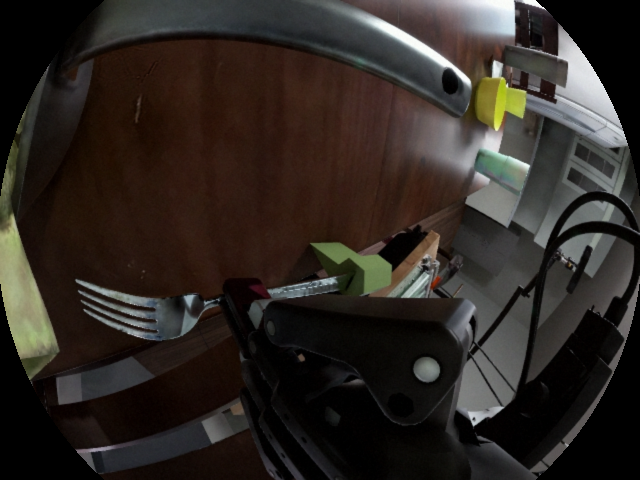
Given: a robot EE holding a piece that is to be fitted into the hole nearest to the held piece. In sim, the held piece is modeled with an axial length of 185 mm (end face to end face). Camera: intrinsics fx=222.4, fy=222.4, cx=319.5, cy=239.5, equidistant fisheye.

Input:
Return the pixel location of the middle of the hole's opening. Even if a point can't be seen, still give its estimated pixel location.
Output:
(348, 279)
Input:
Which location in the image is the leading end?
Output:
(349, 279)
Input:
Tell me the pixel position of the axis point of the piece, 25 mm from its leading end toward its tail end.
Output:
(330, 283)
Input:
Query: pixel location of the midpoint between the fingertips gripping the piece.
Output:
(239, 290)
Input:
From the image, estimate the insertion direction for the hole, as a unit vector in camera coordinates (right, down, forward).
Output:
[0.73, -0.01, 0.68]
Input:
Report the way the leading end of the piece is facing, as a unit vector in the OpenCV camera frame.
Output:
[0.67, 0.02, 0.74]
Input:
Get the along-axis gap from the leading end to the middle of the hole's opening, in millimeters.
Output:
1.2
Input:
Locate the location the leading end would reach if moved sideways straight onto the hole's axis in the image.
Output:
(347, 279)
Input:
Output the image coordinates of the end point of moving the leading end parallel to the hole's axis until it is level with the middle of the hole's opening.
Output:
(350, 279)
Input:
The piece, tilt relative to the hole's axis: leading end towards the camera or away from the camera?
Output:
Away
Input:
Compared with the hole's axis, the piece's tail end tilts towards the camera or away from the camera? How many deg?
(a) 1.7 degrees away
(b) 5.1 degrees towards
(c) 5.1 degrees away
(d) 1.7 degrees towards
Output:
b
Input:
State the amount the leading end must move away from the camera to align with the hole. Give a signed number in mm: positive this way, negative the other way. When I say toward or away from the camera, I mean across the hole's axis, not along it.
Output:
1.5
